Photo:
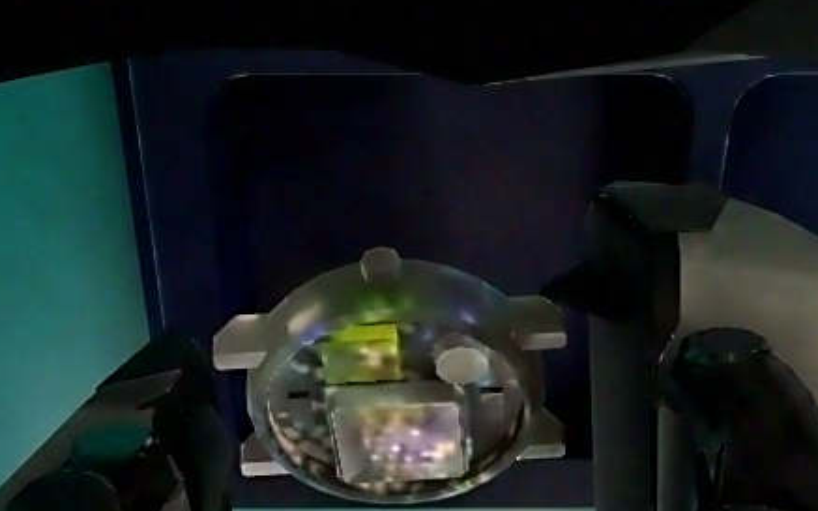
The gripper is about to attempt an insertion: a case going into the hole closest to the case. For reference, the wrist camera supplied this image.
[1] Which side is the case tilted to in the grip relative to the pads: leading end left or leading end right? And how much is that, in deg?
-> Right, 3°

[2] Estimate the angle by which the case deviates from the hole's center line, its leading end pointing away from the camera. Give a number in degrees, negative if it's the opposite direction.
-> -8

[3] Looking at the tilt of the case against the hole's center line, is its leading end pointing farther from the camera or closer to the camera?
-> Closer

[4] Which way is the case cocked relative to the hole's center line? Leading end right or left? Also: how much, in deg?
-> 0°

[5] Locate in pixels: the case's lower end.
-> (395, 358)

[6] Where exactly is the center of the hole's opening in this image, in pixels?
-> (445, 285)

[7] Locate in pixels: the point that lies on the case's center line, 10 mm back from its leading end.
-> (396, 416)

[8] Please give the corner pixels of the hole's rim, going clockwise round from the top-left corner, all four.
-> (202, 74), (698, 74), (643, 457), (240, 457)

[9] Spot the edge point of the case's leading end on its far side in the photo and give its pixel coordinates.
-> (399, 450)

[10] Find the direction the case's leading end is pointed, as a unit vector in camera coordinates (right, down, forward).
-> [-0.01, -0.72, 0.69]

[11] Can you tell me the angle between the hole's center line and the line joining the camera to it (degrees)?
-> 34°

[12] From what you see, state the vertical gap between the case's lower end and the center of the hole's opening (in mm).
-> 17.1 mm

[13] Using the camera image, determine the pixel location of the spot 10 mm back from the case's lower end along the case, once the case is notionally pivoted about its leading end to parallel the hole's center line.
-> (395, 407)
